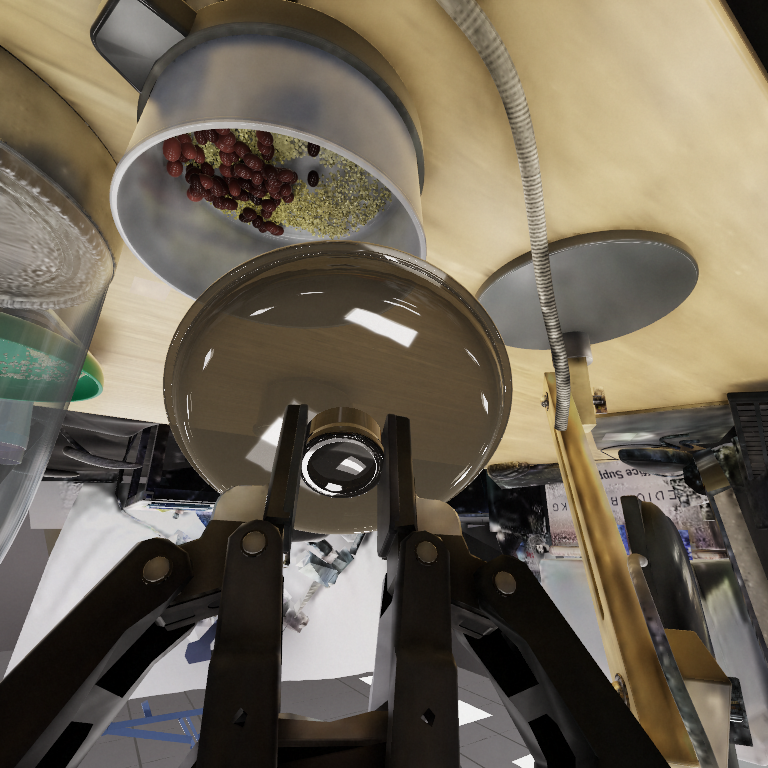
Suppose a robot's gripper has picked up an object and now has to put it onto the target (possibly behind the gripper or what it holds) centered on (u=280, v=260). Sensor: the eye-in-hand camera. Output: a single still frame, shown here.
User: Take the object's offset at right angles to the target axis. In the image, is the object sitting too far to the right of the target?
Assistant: Yes
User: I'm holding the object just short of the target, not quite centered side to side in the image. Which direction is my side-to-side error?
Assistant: Rightward.
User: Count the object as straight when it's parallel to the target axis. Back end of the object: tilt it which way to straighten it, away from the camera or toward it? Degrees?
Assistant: Away from the camera, 39.0°
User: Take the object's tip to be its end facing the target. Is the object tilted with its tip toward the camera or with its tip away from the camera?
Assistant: It's tilted 39.0° with its tip away from the camera.
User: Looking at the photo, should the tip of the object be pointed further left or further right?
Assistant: It should be pointed further left.
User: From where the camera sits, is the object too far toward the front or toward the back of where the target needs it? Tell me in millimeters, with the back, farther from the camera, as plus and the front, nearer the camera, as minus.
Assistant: -9 mm
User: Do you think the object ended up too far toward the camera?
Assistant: Yes
